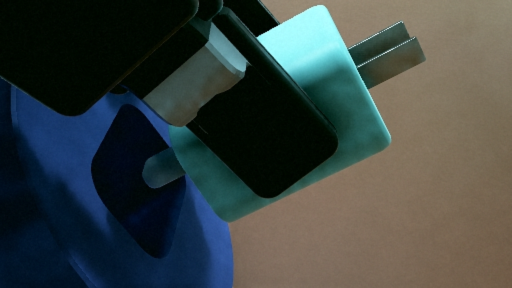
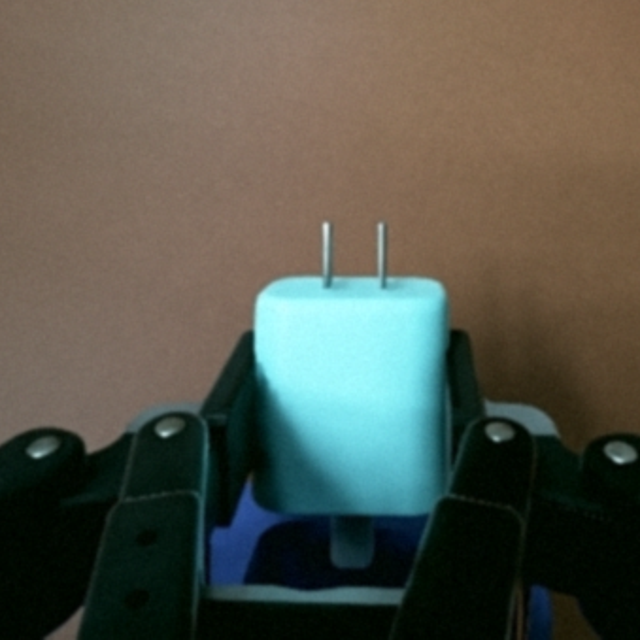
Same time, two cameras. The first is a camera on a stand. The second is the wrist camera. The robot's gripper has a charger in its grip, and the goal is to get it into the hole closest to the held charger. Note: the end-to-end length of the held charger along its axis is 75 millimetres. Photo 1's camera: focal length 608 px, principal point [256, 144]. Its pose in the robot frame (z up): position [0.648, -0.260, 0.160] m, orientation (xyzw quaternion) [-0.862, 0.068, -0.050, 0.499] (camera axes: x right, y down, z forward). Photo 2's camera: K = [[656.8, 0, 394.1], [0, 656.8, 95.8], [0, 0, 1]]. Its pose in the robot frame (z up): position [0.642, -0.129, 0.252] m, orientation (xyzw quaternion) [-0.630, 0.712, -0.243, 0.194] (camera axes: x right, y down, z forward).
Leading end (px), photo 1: [146, 176]
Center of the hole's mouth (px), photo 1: [144, 176]
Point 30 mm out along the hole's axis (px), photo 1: [242, 124]
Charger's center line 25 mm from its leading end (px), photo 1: [230, 133]
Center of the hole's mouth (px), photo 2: [350, 567]
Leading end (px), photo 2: [351, 564]
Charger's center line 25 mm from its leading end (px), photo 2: [353, 445]
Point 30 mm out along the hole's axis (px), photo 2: [362, 427]
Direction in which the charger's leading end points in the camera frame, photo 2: [-0.01, 0.99, -0.11]
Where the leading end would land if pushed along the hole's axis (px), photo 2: [351, 566]
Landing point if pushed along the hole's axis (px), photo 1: [145, 177]

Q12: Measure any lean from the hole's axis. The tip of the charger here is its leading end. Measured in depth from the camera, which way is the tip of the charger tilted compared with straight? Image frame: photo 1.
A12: Toward the camera

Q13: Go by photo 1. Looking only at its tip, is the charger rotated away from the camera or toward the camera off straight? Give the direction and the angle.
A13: Toward the camera, 5.2°

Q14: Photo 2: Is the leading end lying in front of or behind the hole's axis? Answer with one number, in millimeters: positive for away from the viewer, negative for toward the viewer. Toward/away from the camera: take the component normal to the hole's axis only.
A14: +0.3
